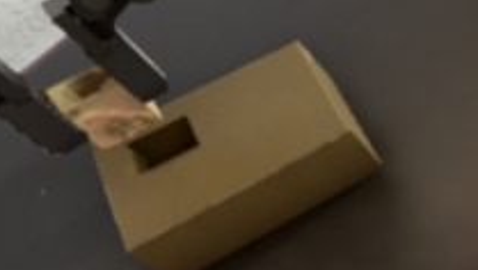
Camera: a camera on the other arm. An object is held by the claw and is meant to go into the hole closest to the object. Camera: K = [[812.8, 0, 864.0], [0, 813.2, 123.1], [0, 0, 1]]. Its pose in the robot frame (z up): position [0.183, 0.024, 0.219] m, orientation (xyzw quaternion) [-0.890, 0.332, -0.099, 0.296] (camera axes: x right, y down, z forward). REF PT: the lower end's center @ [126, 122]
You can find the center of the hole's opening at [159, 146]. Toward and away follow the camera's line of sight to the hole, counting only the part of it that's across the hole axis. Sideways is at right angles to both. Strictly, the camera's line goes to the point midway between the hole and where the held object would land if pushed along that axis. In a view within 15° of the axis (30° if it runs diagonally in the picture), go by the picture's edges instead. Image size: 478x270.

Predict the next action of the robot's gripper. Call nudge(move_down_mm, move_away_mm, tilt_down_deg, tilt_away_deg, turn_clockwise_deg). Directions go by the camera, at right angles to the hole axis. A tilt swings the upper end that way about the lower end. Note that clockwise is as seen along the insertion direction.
nudge(-0.4, 0.2, 0, -2, 3)
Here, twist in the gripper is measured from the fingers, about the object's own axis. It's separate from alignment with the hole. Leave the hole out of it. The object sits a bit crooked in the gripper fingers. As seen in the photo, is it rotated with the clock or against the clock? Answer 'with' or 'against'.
with
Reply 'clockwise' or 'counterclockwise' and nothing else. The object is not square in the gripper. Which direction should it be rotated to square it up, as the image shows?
counterclockwise
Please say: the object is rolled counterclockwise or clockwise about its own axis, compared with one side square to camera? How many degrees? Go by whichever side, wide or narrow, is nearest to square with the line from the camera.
13° clockwise
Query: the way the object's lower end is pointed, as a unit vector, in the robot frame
[0.01, -0.03, -1.00]
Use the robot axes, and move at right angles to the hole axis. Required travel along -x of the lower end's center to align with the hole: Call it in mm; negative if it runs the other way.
0
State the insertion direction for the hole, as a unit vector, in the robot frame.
[0.00, 0.00, -1.00]
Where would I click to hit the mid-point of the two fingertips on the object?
[121, 121]
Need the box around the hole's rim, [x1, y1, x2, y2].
[124, 115, 197, 176]
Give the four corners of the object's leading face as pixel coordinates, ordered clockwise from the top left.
[90, 125], [149, 94], [162, 118], [101, 151]
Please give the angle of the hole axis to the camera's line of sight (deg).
53
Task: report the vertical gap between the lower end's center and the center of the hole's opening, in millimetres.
13
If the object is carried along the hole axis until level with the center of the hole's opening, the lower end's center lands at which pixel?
[158, 147]
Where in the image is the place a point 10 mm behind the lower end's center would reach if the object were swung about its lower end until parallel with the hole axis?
[99, 101]
